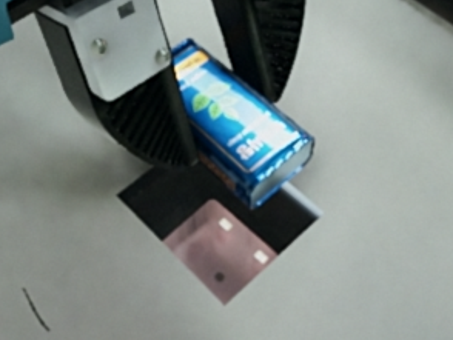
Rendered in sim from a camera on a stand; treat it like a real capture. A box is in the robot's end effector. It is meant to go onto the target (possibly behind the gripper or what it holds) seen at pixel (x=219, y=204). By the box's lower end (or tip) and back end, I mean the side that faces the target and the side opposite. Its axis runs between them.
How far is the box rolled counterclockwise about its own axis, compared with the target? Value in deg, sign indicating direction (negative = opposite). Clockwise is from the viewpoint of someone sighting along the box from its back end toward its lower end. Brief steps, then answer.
Across its lower end, its midline runs from [190, 154] to [247, 110]
Matched to the target, that would run from [190, 154] to [247, 110]
So it's rolled about 0°
=> 0
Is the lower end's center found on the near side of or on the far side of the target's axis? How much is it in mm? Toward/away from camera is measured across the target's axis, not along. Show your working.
Lower end at [219, 131], target at [219, 204]
Gap along the axis ≈ 12.9 mm
Pushed straight on, it lands at [219, 147]
Its miss has a component of 56.9 px to the far side
Scale that way ≈ 1.88 px/mm
Offset = 56.9 / 1.88 = 30.3 mm
=> far side, 30.3 mm
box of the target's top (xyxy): [114, 118, 325, 307]
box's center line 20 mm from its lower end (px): [219, 105]
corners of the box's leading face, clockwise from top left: [134, 102], [191, 63], [309, 162], [252, 211]
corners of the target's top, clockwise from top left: [114, 195], [214, 118], [325, 213], [224, 307]
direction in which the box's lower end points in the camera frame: [-0.03, 0.62, 0.78]
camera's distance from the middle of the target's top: 33.0 cm
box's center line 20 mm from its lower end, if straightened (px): [219, 105]
